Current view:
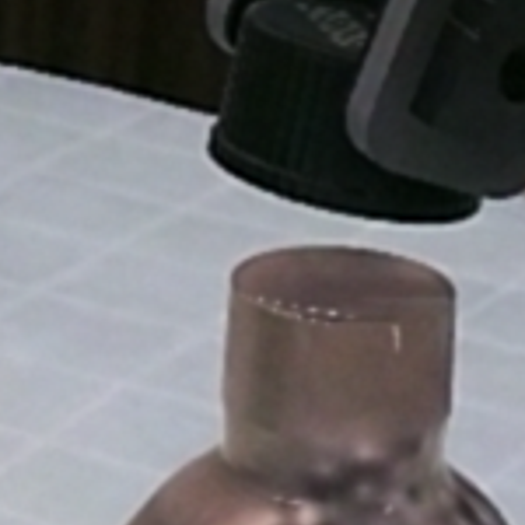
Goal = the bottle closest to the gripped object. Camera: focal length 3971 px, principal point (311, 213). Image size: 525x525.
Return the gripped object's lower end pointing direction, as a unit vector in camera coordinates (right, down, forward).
[-0.21, 0.94, 0.26]

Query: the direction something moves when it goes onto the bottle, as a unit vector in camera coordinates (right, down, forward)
[-0.07, 0.94, 0.34]

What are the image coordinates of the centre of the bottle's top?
(343, 285)

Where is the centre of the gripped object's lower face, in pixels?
(343, 179)

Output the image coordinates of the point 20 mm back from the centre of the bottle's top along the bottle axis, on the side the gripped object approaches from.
(356, 112)

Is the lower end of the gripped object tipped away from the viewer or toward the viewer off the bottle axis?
toward

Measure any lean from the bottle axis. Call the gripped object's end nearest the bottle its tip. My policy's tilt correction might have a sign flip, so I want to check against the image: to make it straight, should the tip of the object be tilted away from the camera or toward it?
The tip should be tilted away from the camera.

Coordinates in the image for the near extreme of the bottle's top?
(340, 326)

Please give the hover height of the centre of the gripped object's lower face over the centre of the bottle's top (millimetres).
11.7

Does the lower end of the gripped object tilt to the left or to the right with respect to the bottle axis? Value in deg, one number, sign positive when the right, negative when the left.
-8

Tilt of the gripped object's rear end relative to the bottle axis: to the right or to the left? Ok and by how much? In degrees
8 deg right

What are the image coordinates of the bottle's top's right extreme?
(458, 294)

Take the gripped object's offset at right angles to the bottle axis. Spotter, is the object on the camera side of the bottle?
No

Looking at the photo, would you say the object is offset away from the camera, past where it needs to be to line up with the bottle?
Yes

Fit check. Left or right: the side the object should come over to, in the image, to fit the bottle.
Right

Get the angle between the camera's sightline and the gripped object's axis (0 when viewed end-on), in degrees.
76

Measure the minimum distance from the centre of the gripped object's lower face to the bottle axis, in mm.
2.0
